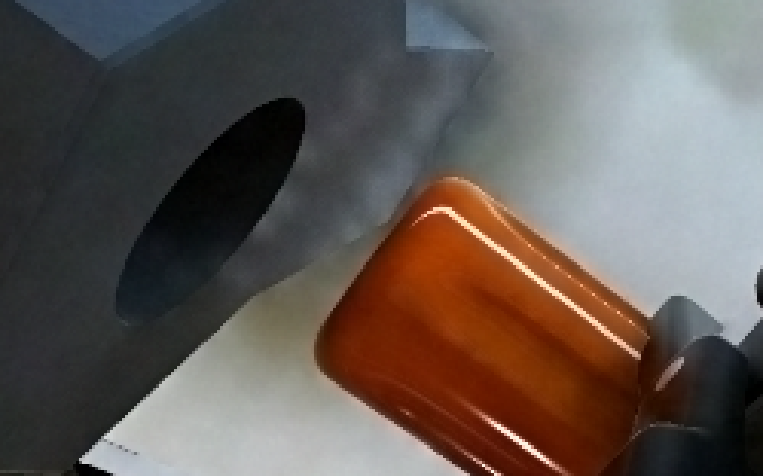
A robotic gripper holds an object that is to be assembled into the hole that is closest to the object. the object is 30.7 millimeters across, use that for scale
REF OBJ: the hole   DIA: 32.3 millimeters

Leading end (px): [372, 260]
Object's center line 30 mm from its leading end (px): [561, 395]
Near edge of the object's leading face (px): [370, 255]
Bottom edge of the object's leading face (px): [304, 350]
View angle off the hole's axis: 73°
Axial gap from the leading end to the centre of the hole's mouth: 15.9 mm
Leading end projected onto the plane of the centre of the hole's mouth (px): [267, 185]
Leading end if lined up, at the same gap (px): [331, 293]
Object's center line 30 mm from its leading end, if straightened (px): [564, 396]

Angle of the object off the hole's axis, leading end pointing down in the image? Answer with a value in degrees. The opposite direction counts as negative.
0

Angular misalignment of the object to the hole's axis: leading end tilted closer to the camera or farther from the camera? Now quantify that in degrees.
Closer, 7°

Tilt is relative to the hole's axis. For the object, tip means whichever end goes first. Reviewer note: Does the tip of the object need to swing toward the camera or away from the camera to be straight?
The tip needs to swing 7° away from the camera.

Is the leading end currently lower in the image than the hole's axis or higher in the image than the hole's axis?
Higher

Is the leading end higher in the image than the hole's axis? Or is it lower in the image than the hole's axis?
Higher

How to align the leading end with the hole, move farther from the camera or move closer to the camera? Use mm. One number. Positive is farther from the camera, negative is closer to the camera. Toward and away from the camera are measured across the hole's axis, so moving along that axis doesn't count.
-9.1

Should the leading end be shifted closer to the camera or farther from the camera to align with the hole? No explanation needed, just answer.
Closer
